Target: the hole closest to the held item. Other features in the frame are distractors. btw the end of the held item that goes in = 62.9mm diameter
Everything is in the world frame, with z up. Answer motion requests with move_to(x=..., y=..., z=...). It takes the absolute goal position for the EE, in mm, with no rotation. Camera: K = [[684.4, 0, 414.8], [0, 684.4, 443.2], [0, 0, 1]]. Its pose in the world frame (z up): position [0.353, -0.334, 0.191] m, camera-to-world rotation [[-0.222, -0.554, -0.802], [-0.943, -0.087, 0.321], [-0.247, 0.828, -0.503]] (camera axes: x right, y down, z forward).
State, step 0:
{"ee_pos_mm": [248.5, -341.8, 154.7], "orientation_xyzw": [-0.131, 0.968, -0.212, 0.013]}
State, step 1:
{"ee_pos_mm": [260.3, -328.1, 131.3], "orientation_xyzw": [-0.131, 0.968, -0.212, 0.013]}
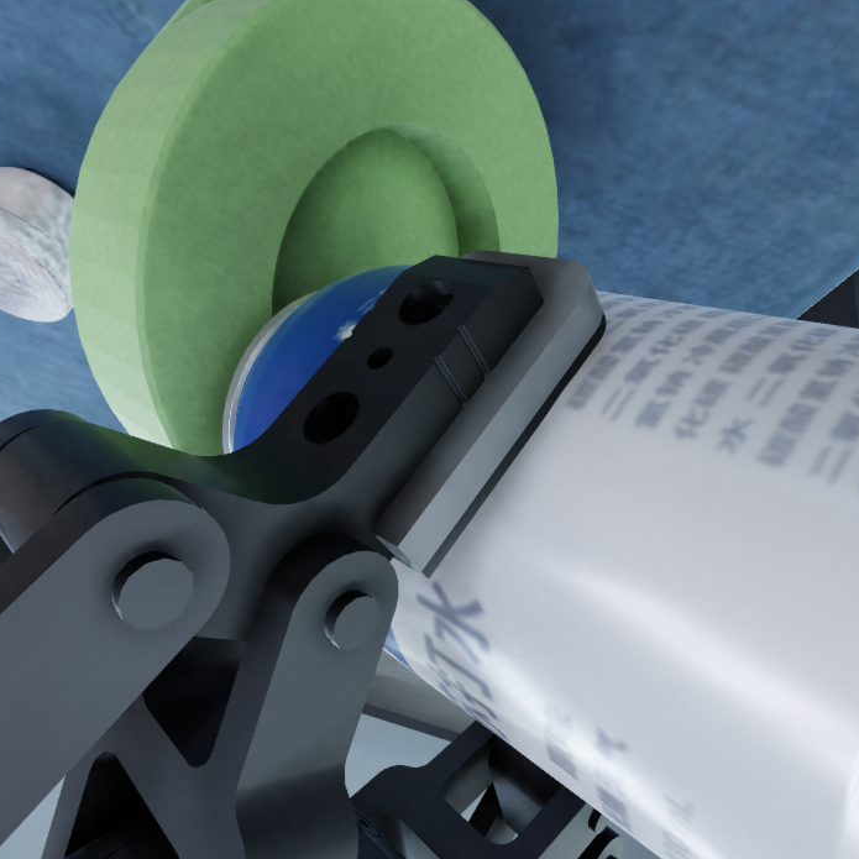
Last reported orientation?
[-0.131, 0.968, -0.212, 0.013]
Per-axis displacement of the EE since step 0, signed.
[11.8, 13.7, -23.4]
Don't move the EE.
move_to(x=260.3, y=-328.1, z=131.3)
